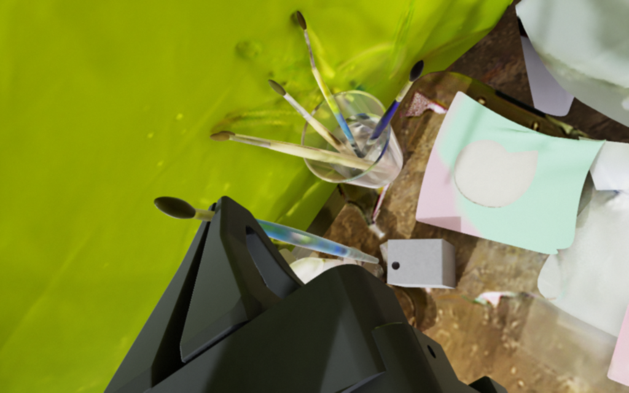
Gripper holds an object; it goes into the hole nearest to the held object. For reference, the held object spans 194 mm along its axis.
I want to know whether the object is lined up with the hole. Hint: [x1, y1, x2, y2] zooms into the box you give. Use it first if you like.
[350, 220, 450, 320]
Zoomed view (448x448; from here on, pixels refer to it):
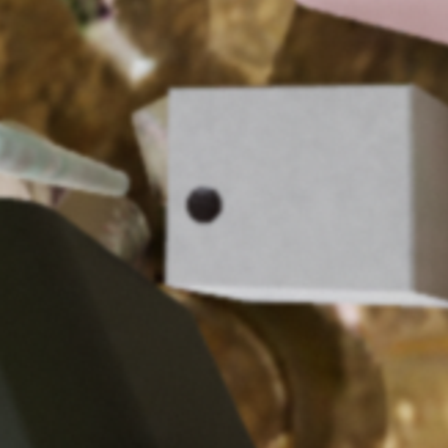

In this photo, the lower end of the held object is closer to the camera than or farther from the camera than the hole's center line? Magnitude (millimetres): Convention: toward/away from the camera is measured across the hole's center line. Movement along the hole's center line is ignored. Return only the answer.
closer, 3.3 mm

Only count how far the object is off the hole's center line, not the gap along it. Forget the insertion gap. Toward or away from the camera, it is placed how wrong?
Too much toward the camera

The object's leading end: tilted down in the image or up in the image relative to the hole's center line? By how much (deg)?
0°

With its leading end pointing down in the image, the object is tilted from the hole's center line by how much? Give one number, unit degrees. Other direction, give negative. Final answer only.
0

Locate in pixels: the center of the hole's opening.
[204, 204]

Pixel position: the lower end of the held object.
[118, 183]

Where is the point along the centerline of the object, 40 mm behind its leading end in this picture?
[16, 156]

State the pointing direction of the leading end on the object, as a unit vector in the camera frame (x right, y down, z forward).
[0.44, 0.21, 0.87]

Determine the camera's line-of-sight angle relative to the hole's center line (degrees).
18°

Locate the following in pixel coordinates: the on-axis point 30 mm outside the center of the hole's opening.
[143, 186]

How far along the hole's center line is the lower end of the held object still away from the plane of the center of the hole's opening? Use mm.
49.6 mm

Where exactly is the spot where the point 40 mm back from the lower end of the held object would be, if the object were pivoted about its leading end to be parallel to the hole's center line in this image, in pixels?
[11, 152]

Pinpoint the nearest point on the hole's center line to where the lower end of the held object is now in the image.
[99, 172]

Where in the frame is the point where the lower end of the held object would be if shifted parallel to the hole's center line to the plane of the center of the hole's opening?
[221, 214]
